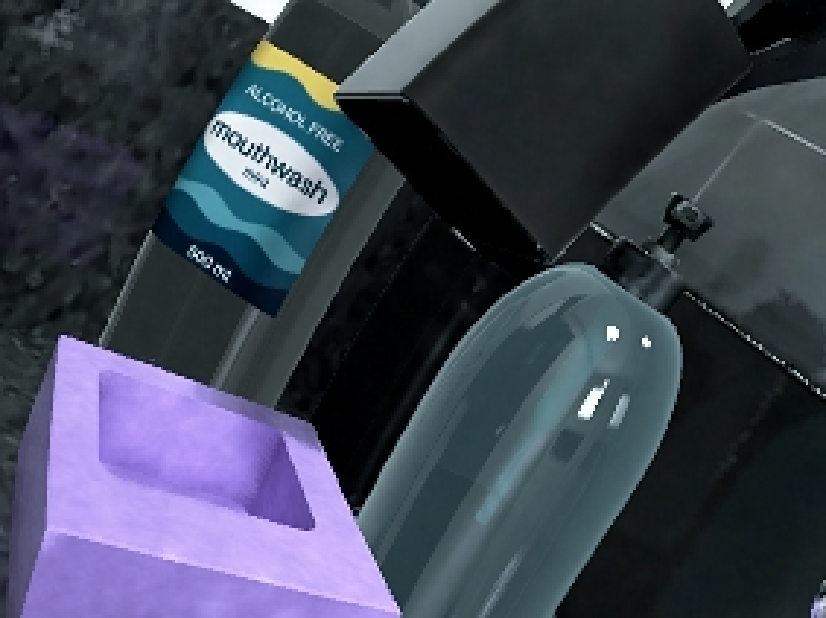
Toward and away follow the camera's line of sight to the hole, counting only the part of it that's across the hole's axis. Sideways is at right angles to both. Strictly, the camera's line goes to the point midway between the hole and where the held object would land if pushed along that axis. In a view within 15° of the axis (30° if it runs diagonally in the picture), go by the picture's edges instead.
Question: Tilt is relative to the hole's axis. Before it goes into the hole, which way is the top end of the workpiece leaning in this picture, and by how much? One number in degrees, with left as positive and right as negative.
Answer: -10°
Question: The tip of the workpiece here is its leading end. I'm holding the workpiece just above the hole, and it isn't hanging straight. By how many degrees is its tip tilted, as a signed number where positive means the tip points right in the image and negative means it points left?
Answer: -10°
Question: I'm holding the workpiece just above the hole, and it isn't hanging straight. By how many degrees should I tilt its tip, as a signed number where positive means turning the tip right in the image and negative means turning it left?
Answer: 10°
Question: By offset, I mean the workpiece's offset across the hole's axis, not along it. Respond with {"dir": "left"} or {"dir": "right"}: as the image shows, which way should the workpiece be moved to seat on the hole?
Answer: {"dir": "left"}
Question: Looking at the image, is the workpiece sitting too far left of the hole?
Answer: No
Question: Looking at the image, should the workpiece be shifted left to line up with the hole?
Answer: Yes
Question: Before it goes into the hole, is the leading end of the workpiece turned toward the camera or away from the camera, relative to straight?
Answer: toward
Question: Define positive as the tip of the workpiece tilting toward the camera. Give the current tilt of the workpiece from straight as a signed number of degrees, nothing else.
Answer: 15
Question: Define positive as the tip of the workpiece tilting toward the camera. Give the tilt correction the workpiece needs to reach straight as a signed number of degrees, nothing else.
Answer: -15
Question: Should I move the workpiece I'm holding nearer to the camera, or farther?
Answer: I should move it nearer.
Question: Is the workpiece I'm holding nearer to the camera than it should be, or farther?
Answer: It's farther than it should be.
